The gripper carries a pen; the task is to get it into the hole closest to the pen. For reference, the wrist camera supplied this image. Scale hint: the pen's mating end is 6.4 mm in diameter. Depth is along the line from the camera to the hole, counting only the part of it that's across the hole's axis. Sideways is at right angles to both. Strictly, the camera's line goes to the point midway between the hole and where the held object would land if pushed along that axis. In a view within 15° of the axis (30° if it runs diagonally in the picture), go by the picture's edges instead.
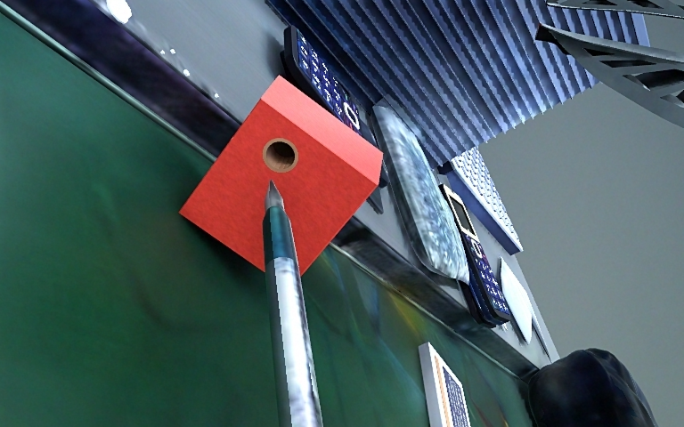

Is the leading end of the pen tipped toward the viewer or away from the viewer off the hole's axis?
Toward
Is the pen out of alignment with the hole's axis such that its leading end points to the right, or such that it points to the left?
Left
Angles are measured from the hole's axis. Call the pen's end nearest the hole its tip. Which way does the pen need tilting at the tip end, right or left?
Right
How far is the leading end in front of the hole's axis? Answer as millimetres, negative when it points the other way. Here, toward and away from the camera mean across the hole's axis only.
-6.4
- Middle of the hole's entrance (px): (280, 155)
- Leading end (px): (271, 180)
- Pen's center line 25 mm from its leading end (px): (275, 218)
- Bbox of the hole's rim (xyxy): [266, 141, 294, 169]
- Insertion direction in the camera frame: [0.10, -0.40, 0.91]
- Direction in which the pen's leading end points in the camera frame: [-0.14, -0.56, 0.82]
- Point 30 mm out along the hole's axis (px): (265, 183)
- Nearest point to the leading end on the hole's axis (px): (275, 164)
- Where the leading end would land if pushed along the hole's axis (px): (276, 170)
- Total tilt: 17 deg
